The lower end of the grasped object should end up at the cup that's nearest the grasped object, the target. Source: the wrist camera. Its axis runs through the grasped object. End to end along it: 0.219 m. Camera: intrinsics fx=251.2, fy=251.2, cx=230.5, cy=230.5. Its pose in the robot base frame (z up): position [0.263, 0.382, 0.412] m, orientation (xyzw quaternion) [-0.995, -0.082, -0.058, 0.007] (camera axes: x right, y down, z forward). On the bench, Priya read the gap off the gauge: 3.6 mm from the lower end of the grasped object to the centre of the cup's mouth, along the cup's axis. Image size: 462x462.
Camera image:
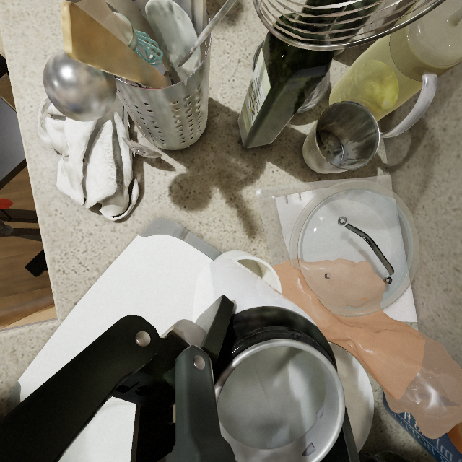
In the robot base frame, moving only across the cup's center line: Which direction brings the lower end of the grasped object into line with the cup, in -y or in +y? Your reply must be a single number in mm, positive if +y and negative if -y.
-5
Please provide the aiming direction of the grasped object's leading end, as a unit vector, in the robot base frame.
[-0.01, 0.00, -1.00]
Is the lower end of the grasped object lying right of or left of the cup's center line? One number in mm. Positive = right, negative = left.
-29
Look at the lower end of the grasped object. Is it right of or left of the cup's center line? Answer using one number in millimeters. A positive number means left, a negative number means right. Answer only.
29
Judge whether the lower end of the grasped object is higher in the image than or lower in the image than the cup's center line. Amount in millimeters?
Higher, 10 mm
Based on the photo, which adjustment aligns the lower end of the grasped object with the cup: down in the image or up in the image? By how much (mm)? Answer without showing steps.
Down, 10 mm
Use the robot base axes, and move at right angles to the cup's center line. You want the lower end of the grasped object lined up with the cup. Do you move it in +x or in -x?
+x
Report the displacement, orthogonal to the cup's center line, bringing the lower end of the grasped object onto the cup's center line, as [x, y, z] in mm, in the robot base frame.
[29.8, -5.0, 0.0]
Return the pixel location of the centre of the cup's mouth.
[246, 292]
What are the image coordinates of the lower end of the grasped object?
[224, 286]
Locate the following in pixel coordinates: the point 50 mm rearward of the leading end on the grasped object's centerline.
[228, 296]
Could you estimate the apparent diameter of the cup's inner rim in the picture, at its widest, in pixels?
68 px
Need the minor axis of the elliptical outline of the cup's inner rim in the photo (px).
65 px
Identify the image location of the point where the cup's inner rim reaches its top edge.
[246, 259]
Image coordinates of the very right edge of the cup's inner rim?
[279, 291]
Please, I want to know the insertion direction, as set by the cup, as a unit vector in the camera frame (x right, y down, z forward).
[-0.12, 0.00, 0.99]
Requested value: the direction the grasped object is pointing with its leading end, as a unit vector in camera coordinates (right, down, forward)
[-0.13, 0.00, 0.99]
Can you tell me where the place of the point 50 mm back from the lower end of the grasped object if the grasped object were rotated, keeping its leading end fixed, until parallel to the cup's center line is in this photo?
[228, 296]
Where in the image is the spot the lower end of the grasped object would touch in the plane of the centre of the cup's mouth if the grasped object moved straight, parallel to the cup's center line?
[223, 285]
